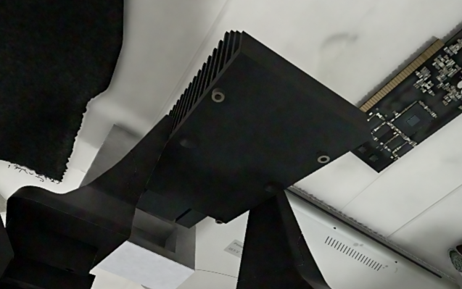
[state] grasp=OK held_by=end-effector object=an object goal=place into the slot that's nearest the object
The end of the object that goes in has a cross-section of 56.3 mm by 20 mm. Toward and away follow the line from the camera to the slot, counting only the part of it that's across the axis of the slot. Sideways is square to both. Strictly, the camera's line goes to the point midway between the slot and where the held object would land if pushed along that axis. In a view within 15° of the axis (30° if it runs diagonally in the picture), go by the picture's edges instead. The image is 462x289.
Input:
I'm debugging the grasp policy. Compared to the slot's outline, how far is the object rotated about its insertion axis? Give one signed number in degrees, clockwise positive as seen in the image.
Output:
-2°
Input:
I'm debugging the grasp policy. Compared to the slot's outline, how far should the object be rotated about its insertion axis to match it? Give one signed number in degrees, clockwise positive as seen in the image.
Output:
2°
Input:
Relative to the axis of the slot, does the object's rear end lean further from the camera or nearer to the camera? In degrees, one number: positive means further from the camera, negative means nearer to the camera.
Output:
-17
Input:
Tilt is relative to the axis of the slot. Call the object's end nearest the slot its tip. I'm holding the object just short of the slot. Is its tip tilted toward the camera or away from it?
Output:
Away from the camera.
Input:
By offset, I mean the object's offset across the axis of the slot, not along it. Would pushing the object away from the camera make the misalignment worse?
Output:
Yes
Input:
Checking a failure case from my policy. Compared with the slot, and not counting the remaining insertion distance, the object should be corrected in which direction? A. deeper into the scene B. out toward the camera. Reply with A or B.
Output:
B
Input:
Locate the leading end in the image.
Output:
[157, 201]
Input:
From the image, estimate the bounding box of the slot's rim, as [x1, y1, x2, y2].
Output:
[93, 192, 177, 253]
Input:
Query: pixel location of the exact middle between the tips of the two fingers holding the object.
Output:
[214, 147]
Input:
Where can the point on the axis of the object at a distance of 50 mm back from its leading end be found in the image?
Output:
[191, 168]
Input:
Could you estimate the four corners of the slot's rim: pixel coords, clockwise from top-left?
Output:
[104, 192], [177, 227], [175, 253], [93, 217]
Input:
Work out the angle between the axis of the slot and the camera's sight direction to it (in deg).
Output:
45°
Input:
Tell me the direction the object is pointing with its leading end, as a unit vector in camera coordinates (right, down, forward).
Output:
[-0.48, 0.51, 0.71]
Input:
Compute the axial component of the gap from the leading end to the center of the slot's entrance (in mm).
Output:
11 mm
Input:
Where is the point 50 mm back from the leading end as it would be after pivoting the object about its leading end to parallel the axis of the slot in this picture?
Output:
[196, 152]
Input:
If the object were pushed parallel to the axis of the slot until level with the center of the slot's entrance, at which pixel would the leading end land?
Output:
[149, 210]
